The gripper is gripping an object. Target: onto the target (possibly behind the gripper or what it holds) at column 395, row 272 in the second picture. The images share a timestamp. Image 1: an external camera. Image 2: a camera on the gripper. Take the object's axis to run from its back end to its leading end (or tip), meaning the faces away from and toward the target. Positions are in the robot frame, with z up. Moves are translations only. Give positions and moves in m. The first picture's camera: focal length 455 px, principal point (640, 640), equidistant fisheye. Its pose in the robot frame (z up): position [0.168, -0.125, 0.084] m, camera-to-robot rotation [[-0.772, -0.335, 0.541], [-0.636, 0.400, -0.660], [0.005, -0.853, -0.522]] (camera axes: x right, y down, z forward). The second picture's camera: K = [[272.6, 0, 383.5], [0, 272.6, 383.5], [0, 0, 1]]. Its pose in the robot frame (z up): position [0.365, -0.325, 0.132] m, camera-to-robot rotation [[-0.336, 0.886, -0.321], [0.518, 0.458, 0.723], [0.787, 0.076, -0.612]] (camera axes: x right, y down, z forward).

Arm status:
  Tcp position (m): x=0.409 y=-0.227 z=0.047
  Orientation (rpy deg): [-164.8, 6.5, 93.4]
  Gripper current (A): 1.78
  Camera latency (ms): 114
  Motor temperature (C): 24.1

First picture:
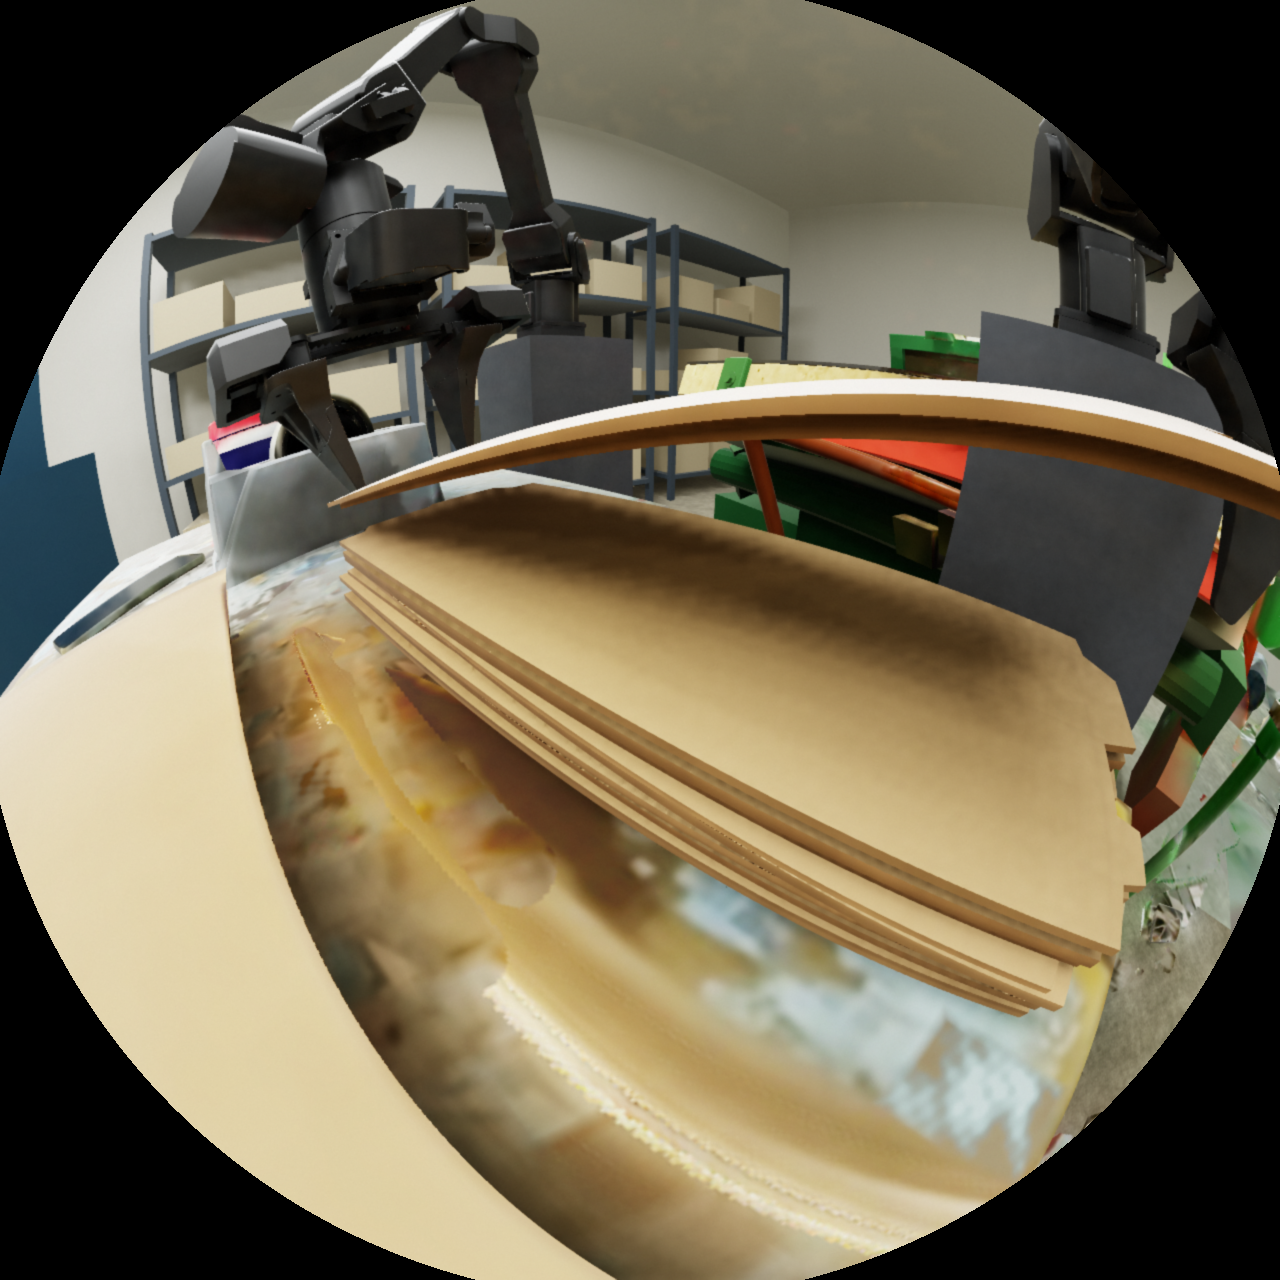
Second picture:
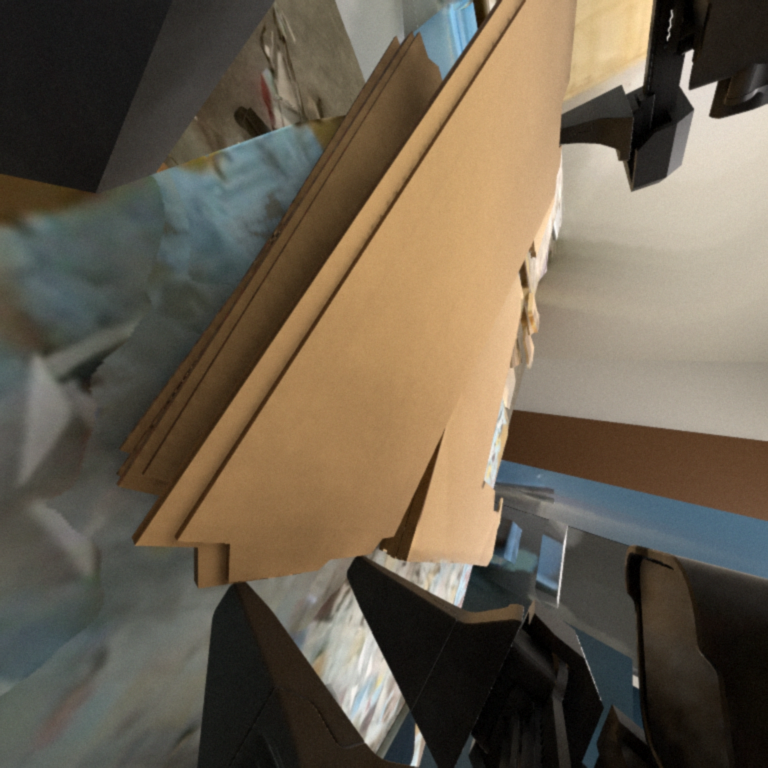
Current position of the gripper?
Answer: x=0.409 y=-0.227 z=0.047
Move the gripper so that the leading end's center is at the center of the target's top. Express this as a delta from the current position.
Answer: x=-0.007 y=0.004 z=-0.045
